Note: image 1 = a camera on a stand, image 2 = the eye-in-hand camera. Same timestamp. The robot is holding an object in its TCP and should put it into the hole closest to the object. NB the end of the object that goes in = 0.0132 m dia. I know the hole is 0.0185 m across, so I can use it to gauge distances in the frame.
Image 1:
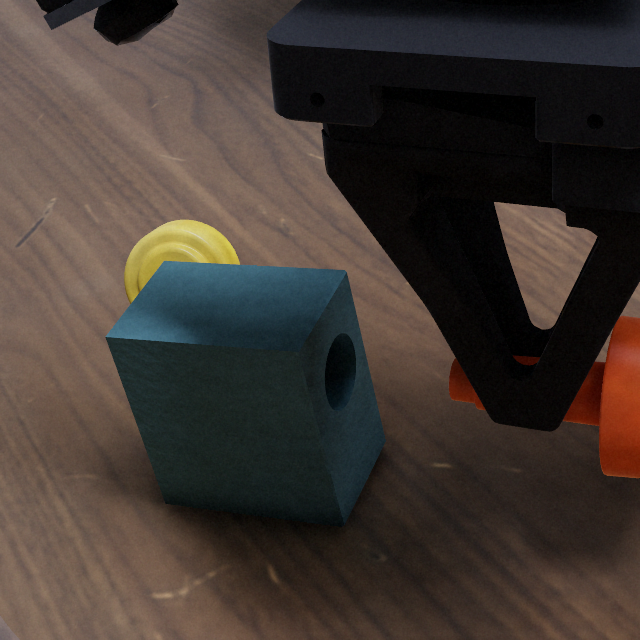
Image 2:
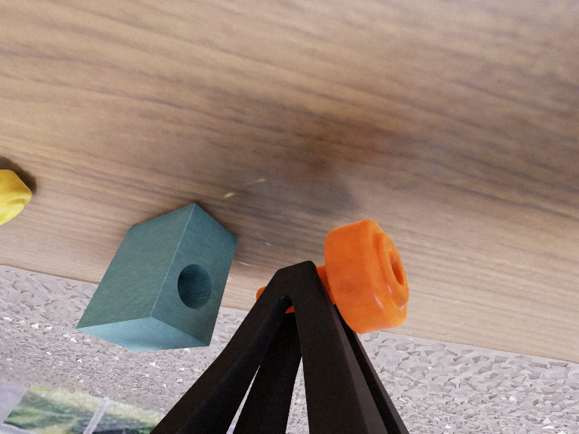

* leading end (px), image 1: [454, 378]
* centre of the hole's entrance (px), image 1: [340, 372]
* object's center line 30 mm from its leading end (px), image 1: [590, 392]
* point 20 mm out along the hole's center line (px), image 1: [420, 378]
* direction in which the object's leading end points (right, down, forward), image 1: [-0.94, -0.09, 0.34]
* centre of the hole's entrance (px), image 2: [195, 286]
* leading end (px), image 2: [263, 300]
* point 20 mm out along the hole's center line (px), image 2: [231, 278]
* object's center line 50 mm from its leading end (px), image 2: [396, 267]
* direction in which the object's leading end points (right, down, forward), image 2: [-0.83, 0.32, 0.46]
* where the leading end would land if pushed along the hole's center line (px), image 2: [202, 309]
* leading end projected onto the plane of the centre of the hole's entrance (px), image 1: [323, 367]
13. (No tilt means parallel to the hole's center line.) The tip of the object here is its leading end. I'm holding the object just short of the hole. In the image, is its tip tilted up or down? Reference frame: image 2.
Down
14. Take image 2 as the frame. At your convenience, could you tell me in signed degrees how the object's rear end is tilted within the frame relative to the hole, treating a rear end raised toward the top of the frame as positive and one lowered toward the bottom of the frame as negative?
+4.3°
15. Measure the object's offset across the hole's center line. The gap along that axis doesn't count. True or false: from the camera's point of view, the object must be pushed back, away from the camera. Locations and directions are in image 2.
False
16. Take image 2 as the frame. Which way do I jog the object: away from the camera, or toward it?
toward
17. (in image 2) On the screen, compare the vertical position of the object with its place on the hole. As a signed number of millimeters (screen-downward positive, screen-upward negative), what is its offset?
+10.1 mm
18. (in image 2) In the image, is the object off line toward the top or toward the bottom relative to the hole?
Toward the bottom
